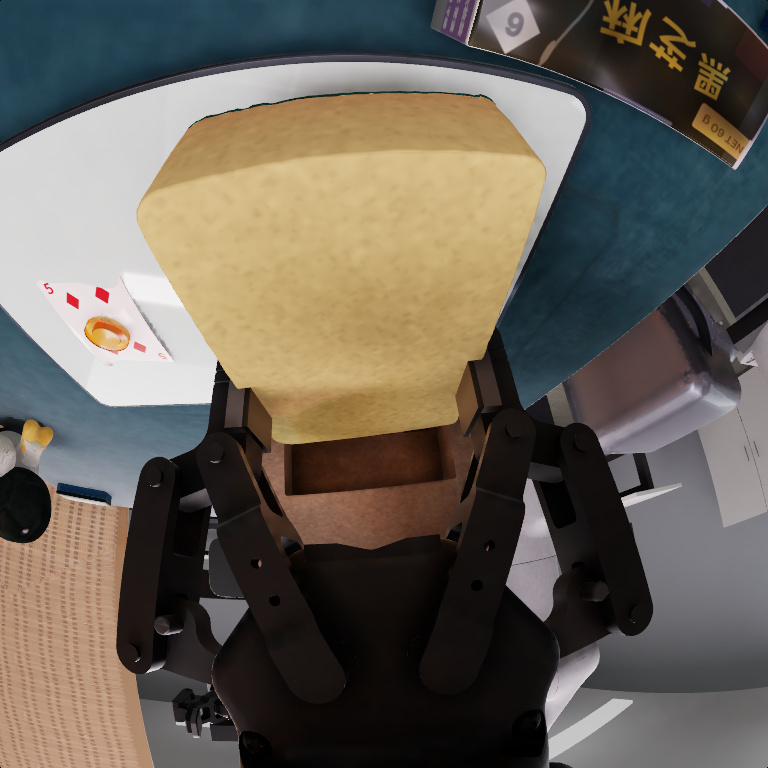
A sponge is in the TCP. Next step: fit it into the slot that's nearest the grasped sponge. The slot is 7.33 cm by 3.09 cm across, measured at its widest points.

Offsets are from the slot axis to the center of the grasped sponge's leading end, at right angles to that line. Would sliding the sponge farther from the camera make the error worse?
Yes
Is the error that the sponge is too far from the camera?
Yes
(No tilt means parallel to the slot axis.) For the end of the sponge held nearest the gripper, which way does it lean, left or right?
left
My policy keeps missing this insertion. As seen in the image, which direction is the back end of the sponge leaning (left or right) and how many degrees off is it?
Left, 5 degrees
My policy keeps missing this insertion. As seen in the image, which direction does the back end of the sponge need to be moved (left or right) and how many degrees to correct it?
Right, 5 degrees
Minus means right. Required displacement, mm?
-4.0 mm
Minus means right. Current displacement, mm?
4.0 mm
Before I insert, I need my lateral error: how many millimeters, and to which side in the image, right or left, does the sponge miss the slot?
4.0 mm, left
